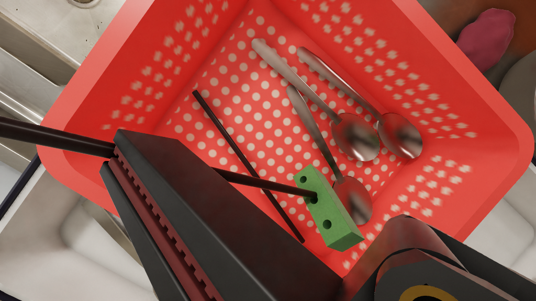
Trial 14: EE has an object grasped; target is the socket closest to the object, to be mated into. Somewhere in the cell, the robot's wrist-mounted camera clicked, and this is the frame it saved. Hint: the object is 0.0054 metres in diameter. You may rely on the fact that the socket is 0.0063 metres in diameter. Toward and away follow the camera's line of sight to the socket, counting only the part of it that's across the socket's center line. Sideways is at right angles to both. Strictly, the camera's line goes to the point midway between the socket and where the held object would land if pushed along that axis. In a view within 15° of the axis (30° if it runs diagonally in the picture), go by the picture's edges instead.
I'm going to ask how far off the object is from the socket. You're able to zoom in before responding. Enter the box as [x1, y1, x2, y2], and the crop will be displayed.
[270, 140, 370, 240]
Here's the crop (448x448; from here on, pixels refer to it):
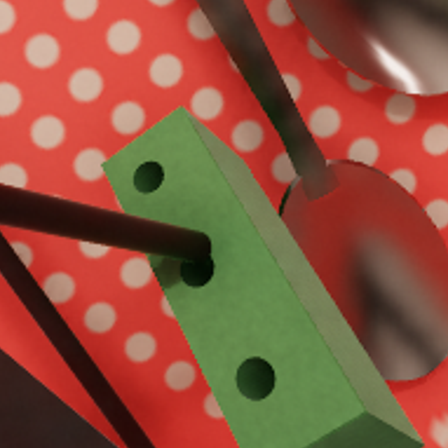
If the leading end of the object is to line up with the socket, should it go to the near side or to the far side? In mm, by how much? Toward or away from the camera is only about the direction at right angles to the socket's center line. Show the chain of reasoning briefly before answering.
Leading end at [198, 247], socket at [196, 268]
Gap along the axis ≈ 0.7 mm
Pushed straight in, it lands at [200, 248]
Its miss has a component of 8.0 px to the far side
Scale that way ≈ 5.35 px/mm
Offset = 8.0 / 5.35 = 1.5 mm
Final answer: Near side, 1.5 mm
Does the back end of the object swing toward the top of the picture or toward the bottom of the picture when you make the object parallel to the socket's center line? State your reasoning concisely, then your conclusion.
Leading end at [198, 247]
30 mm back along its center line: [88, 223]
If it were straight, that would be at [105, 183]
The difference has a component of 42.5 px toward the bottom of the picture
At about 6.88 px/mm, that's 42.5 / 6.88 = 6.2 mm
Its back end leans asin(6.2 / 30) = 12° that way, so its leading end points toward the top of the picture
Final answer: Up
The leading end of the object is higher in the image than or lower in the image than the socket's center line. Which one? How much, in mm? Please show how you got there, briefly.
Leading end at [198, 247], socket at [196, 268]
Gap along the axis ≈ 0.7 mm
Pushed straight in, it lands at [200, 248]
Its miss has a component of 18.4 px toward the top of the picture
Scale that way ≈ 6.01 px/mm
Offset = 18.4 / 6.01 = 3.1 mm
Final answer: Higher, 3.1 mm
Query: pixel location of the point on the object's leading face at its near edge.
[210, 255]
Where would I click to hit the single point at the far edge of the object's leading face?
[186, 239]
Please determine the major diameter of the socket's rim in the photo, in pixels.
38 px
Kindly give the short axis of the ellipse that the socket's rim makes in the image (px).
34 px
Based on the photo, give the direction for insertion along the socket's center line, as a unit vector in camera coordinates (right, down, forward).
[0.60, 0.45, 0.66]
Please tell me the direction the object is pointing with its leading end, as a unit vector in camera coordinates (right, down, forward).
[0.68, 0.26, 0.68]
